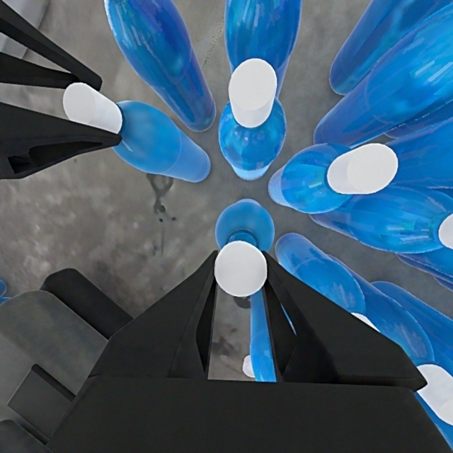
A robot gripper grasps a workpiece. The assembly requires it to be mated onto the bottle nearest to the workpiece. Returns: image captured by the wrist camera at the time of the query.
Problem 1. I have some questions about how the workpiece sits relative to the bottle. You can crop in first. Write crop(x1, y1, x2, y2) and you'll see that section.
crop(190, 220, 290, 320)
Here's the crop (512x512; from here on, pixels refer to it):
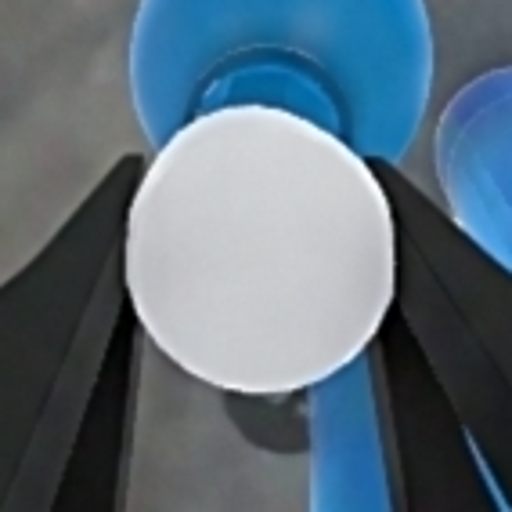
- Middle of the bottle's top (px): (259,177)
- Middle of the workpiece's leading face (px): (250,217)
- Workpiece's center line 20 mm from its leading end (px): (259,249)
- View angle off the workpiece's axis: 11°
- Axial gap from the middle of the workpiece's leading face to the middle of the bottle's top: 15.3 mm
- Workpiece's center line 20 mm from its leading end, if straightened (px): (239,288)
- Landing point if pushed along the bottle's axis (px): (257,177)

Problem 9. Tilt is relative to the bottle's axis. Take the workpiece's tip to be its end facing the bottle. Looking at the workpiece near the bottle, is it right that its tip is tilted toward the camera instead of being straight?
No

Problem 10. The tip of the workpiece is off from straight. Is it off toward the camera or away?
away

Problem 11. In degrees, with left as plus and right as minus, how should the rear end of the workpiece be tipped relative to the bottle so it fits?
+4°

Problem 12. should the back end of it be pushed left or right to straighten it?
left
